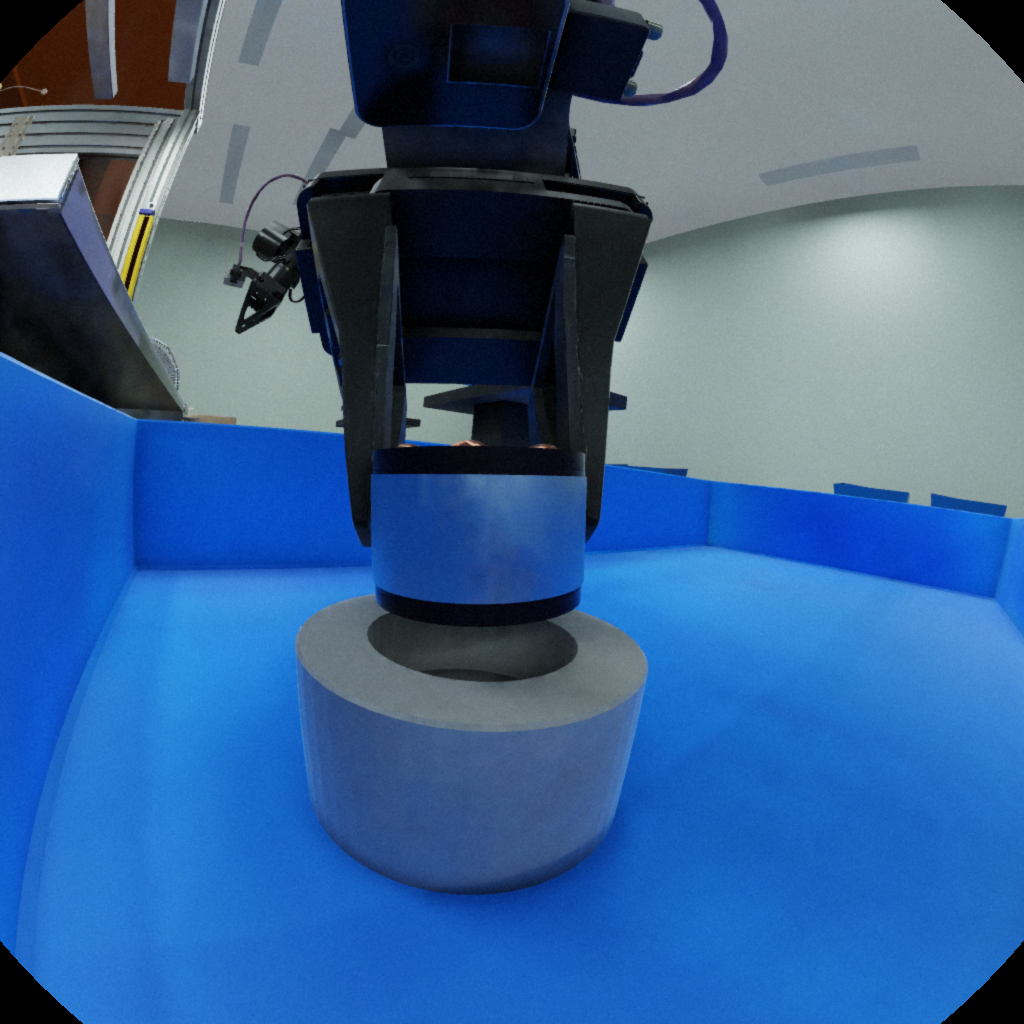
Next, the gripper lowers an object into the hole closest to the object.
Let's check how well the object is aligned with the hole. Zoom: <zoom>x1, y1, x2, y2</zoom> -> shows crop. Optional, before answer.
<zoom>260, 310, 690, 740</zoom>
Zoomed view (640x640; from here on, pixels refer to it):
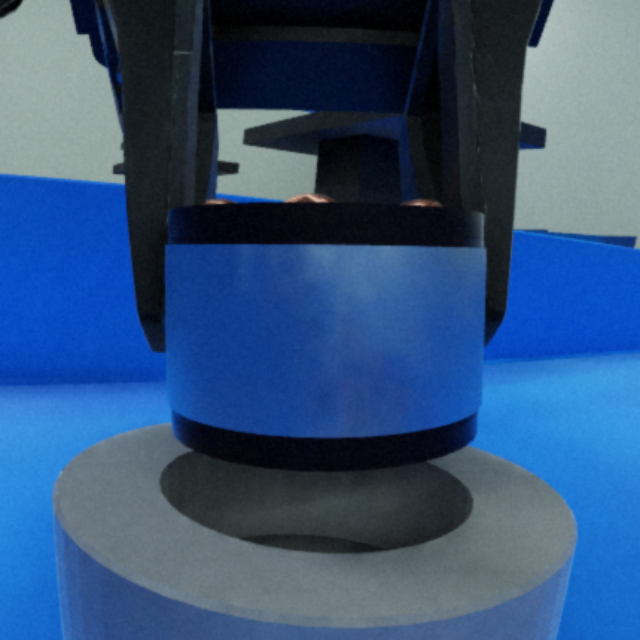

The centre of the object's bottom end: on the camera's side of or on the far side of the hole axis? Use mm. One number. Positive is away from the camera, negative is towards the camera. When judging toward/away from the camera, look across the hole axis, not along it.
+0.1

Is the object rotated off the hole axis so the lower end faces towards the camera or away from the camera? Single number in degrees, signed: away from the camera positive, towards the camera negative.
-1

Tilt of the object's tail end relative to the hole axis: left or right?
left

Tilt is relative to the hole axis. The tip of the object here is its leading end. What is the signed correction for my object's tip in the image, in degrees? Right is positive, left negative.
-4°

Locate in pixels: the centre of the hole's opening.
x=317, y=484

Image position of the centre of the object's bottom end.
x=324, y=423

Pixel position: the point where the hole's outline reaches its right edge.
x=470, y=493

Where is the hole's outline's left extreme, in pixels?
x=163, y=468

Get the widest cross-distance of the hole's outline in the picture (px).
314

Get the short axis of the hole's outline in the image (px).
112

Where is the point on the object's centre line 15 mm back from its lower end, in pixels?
x=325, y=293

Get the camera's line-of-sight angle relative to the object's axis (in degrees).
75

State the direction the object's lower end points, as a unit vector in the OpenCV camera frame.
[-0.01, 1.00, 0.07]

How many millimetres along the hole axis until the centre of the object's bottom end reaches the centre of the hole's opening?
7.4 mm

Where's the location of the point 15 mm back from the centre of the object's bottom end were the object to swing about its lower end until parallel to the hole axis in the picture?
x=335, y=293

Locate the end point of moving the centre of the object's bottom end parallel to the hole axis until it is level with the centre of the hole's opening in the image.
x=320, y=483
